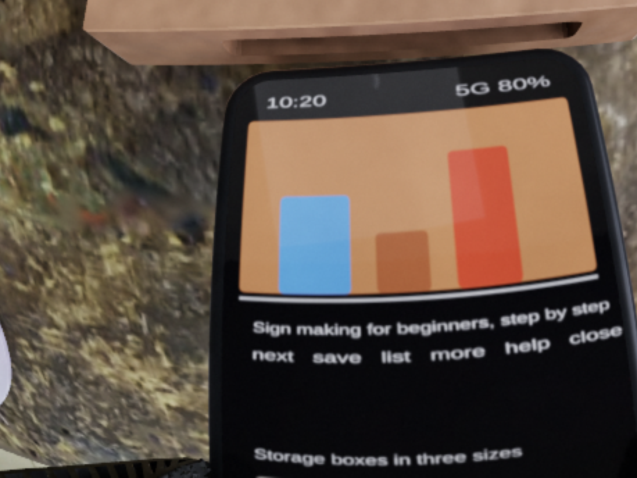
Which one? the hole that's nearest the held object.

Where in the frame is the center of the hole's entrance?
(401, 41)
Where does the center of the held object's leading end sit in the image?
(404, 68)
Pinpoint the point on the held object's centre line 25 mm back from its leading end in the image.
(410, 173)
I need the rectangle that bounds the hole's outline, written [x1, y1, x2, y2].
[217, 20, 585, 55]
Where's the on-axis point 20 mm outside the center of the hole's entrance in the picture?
(406, 127)
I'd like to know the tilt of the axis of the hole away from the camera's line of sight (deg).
70.9
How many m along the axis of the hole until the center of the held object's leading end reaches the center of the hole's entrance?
0.0058 m
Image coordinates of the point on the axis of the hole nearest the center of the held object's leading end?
(403, 66)
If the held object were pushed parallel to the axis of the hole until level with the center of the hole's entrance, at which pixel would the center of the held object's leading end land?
(403, 44)
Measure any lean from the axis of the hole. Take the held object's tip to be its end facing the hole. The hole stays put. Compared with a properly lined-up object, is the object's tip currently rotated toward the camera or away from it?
The tip is rotated 10.7° away from the camera.
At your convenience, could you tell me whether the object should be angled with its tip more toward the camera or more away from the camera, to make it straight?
Toward
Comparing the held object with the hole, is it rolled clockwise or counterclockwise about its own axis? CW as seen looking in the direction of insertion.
counterclockwise
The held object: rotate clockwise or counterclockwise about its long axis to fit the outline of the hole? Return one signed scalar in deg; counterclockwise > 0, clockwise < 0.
-3.7
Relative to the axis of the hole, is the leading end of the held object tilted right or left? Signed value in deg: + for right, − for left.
+0.1
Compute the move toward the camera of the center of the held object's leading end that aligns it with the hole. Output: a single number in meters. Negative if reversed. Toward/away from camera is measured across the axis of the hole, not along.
+0.0016
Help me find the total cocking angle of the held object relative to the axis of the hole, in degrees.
10.7
